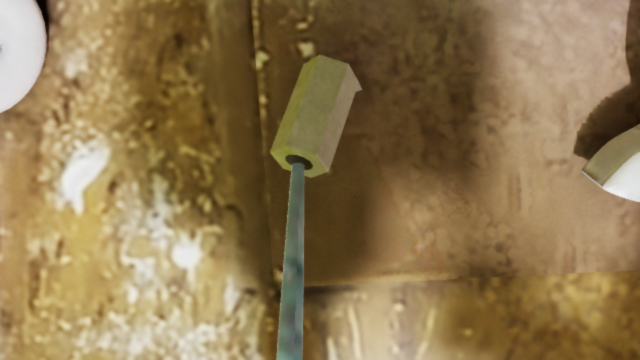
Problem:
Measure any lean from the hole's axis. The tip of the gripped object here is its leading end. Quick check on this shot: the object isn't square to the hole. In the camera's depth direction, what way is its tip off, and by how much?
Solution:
Away from the camera, 7°
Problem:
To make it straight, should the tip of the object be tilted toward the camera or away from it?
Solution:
The tip should be tilted 7° toward the camera.
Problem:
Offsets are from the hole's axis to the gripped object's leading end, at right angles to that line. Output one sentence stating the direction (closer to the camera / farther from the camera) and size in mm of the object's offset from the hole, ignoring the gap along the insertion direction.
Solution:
The object is 2.1 mm closer to the camera.
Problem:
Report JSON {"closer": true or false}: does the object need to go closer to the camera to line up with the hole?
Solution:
{"closer": false}
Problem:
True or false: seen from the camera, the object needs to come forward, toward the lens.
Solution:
False
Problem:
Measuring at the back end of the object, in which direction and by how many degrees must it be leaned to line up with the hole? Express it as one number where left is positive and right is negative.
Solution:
+15°
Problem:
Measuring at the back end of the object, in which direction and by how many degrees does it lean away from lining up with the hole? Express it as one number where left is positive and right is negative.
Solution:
-15°
